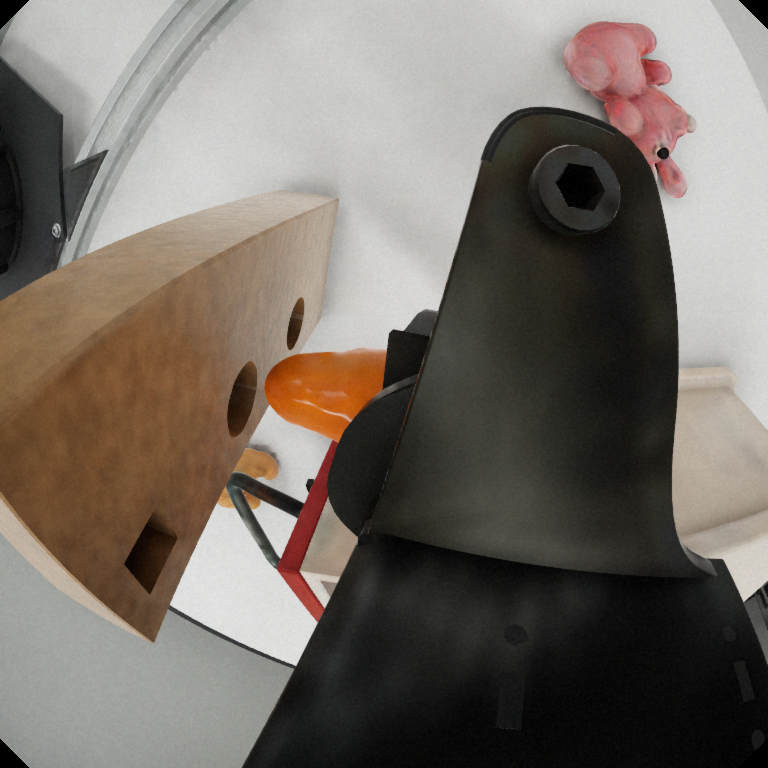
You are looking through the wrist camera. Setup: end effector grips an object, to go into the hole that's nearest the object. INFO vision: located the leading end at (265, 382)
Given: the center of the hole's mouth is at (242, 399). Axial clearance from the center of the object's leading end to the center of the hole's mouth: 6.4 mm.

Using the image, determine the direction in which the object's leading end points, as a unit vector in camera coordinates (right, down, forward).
[-0.97, -0.17, -0.19]
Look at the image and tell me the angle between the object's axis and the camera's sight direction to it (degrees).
82 deg
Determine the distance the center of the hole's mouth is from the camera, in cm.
9.1 cm
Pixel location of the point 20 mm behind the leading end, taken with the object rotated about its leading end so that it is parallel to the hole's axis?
(350, 403)
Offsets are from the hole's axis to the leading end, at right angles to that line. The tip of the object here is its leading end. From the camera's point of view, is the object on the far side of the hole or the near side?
The near side
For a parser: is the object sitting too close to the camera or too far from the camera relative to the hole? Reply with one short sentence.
It is too close to the camera.
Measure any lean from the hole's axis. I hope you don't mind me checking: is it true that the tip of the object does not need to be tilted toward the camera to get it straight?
Yes
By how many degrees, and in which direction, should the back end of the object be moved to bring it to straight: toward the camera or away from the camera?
9°, toward the camera
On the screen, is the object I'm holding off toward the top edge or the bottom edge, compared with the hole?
top
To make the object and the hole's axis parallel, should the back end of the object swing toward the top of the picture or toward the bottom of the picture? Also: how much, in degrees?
Down, 4 deg
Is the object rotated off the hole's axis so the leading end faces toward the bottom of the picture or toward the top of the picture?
Down
